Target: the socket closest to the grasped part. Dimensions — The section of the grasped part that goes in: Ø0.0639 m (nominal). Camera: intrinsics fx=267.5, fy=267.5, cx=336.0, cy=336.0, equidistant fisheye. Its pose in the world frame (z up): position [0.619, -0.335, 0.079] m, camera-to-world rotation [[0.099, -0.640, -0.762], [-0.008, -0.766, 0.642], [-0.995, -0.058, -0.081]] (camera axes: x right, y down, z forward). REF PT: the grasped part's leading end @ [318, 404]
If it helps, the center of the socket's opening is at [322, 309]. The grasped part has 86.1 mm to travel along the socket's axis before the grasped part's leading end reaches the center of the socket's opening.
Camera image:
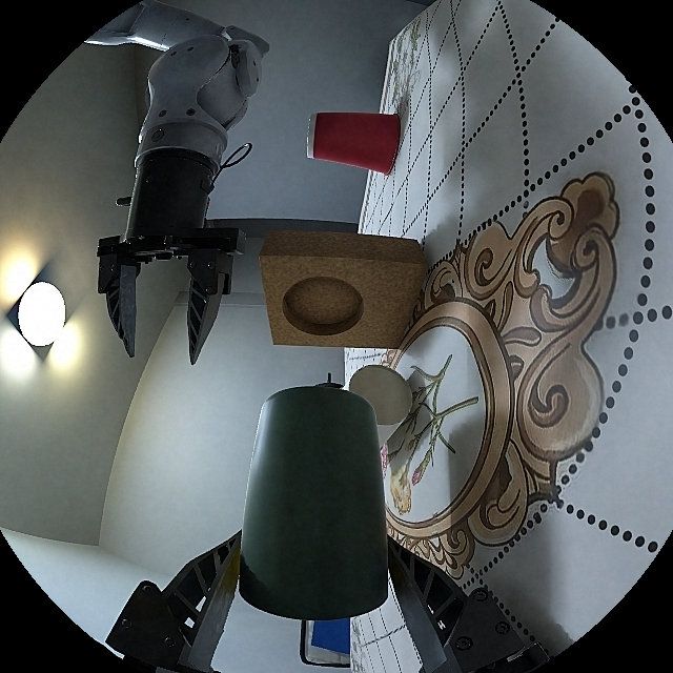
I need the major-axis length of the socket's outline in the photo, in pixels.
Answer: 82 px
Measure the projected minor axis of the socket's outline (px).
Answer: 59 px
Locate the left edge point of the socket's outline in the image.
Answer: [282, 307]
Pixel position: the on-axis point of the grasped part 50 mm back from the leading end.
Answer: [315, 493]
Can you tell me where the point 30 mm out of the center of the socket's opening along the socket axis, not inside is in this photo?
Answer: [321, 338]
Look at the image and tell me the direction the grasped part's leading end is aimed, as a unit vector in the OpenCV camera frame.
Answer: [0.01, -0.81, 0.58]
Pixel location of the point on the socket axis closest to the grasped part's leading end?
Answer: [319, 411]
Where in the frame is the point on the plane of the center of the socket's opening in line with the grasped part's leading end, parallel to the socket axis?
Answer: [322, 300]
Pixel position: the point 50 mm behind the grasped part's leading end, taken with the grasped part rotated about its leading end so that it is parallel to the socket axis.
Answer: [317, 492]
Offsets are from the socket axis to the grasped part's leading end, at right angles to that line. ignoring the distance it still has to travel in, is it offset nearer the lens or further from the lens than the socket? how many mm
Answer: nearer the lens, 10 mm
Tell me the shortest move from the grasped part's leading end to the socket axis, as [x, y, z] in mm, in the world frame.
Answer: [-9.8, 0.0, -0.8]
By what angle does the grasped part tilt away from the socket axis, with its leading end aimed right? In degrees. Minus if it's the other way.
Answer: 0.8
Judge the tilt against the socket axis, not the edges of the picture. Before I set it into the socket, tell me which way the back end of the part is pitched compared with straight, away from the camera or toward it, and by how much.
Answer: Away from the camera by 4.6°
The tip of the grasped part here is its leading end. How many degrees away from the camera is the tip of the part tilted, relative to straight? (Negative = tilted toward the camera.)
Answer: -4.6°
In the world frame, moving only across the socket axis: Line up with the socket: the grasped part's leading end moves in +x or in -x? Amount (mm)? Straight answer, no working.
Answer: -x, 10 mm
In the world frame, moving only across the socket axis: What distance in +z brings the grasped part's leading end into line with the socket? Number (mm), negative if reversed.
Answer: -1
